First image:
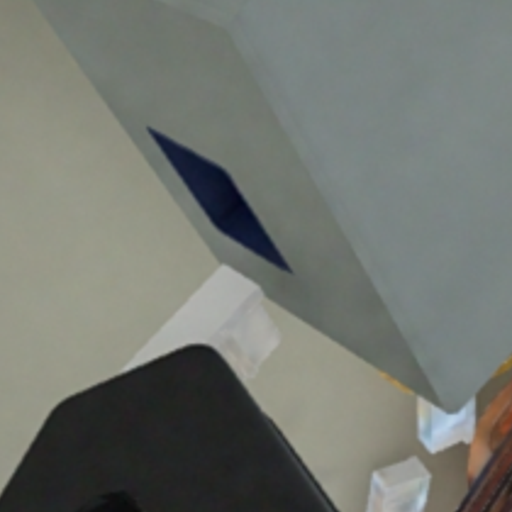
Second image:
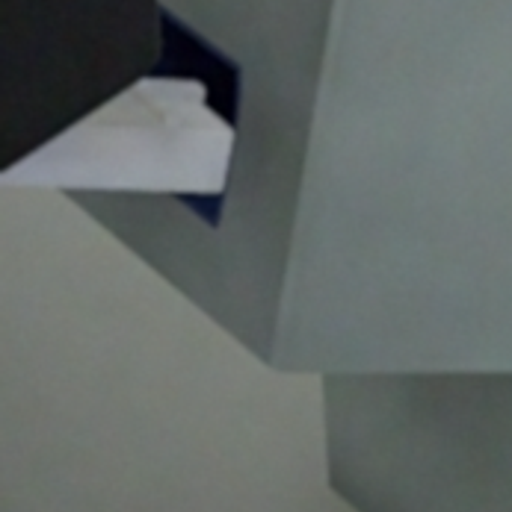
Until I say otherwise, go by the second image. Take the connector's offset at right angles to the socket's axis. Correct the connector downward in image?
No
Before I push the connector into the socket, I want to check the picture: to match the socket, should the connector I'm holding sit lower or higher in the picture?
higher
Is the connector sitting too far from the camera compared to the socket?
No
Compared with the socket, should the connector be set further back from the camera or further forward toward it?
Further back
